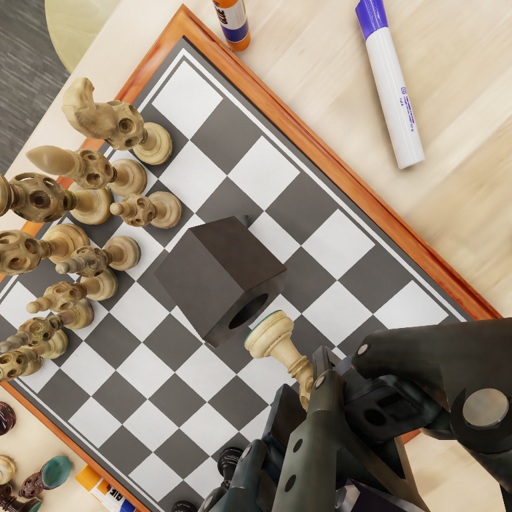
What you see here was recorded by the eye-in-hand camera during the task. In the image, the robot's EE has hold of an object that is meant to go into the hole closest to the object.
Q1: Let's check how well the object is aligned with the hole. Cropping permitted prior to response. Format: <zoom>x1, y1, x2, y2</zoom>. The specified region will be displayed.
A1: <zoom>180, 260, 320, 400</zoom>
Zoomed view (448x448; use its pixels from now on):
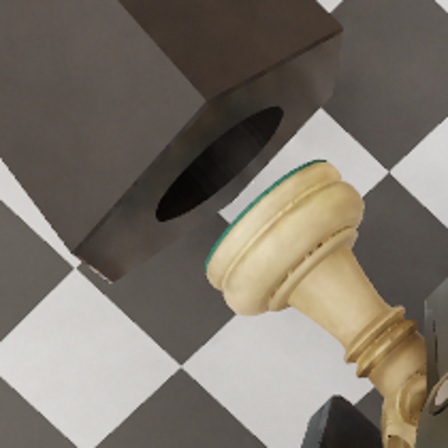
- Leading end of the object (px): (267, 216)
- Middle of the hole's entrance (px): (222, 163)
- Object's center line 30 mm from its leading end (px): (398, 365)
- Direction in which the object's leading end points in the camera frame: [-0.64, -0.62, 0.46]
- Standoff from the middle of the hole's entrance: 11.8 mm
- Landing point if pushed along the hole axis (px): (221, 162)
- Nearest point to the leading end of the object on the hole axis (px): (268, 216)

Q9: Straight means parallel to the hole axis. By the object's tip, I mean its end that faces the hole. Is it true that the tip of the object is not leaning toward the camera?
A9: Yes

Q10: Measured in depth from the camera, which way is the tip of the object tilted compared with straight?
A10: Away from the camera
